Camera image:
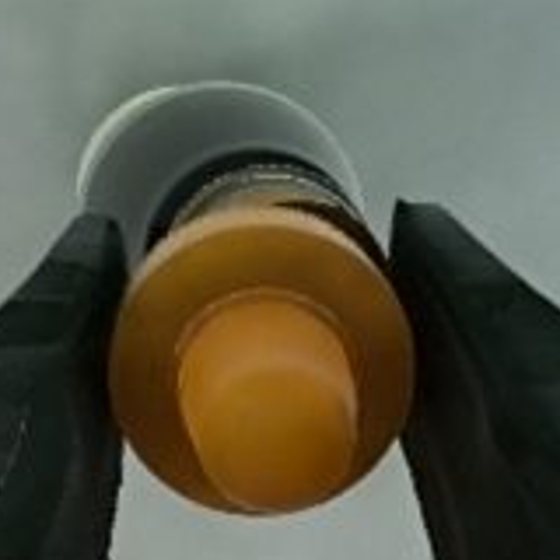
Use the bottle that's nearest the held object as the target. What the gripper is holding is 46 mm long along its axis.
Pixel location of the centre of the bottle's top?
(296, 298)
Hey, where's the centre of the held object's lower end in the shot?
(255, 341)
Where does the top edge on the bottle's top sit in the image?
(297, 199)
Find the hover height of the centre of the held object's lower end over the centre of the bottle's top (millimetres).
13 mm
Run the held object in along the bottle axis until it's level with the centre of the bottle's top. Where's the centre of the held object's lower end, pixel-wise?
(238, 317)
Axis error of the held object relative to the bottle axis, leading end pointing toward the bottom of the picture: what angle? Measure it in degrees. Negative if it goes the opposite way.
3
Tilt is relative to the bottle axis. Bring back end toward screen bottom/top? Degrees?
Toward screen bottom, 3°
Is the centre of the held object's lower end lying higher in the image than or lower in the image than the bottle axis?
Lower
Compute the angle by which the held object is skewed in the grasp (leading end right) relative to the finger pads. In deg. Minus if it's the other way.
-1
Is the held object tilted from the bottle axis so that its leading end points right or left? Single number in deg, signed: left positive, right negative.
-7
